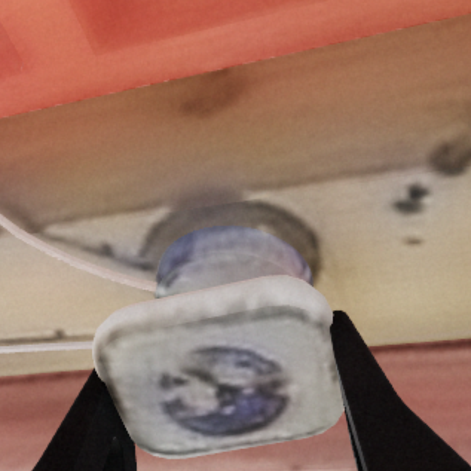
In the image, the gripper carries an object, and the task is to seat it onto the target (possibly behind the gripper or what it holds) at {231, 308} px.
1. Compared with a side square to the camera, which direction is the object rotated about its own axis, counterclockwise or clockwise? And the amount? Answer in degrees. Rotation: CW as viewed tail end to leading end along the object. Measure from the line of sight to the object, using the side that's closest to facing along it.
13° counterclockwise
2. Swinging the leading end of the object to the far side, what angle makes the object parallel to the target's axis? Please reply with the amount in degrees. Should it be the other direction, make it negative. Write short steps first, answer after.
If it were straight, the object would be seen about 54° from end-on
It's seen about 44° from end-on
Its tail end leans 54 - 44 = 10° to the near side, so its leading end points to the far side
So: -10
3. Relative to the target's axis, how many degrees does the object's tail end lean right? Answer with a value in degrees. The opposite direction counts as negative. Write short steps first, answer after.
Leading end at (222, 353)
10 mm back along its center line: (223, 389)
If it were straight, that would be at (217, 395)
The difference has a component of 4.7 px right
At about 5.23 px/mm, that's 4.7 / 5.23 = 0.9 mm
Its tail end leans asin(0.9 / 10) = 5° that way, so its leading end points left
So: 5
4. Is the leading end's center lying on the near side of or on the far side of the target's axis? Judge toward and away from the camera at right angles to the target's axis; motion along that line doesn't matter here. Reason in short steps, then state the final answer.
Leading end at (222, 353), target at (231, 308)
Gap along the axis ≈ 18.9 mm
Pushed straight on, it lands at (229, 281)
Its miss has a component of 26.4 px to the near side
Scale that way ≈ 2.95 px/mm
Offset = 26.4 / 2.95 = 8.9 mm
So: near side
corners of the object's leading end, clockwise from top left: (89, 308), (312, 261), (343, 394), (147, 429)
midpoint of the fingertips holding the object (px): (222, 356)
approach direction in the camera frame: [0.11, -0.79, 0.60]
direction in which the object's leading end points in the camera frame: [0.02, -0.68, 0.74]
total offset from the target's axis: 9.0 mm
